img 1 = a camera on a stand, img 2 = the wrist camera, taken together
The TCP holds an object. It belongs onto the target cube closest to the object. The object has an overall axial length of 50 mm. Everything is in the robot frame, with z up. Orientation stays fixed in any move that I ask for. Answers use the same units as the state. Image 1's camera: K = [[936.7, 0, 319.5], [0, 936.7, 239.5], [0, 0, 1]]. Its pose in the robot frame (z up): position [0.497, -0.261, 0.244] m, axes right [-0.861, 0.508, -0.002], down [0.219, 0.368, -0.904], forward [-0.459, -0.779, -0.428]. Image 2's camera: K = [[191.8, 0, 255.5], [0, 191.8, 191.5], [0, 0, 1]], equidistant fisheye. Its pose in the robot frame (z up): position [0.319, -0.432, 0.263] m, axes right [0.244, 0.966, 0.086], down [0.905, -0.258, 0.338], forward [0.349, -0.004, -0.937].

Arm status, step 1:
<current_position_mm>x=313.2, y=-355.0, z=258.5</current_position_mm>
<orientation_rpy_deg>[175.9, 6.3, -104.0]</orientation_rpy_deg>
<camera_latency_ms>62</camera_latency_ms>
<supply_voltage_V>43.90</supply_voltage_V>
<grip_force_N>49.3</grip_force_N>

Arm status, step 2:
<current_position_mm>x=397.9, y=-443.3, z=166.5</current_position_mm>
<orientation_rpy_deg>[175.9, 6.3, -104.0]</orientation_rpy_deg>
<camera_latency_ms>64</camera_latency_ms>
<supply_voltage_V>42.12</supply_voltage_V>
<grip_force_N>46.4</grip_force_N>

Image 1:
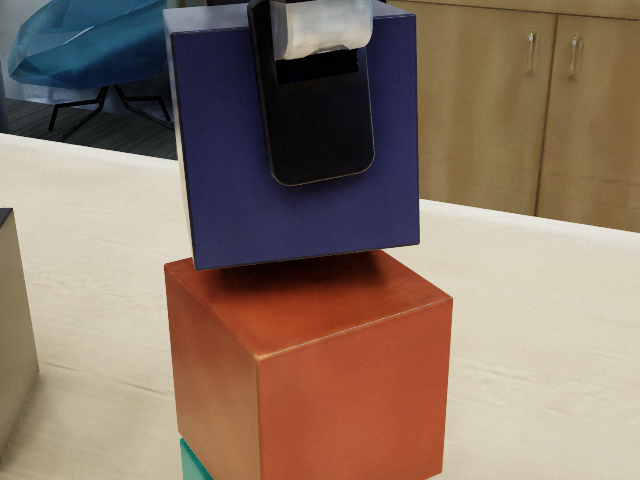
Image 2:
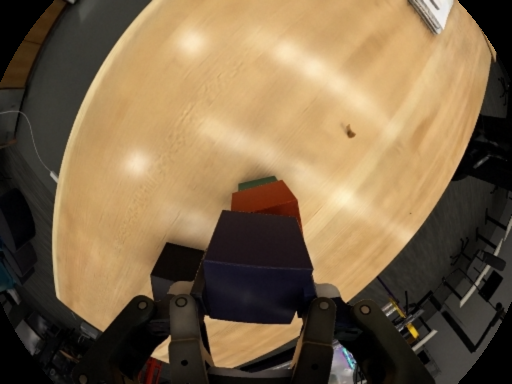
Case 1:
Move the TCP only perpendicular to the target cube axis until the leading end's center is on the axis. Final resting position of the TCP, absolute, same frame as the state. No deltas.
x=401.6, y=-431.4, z=166.5
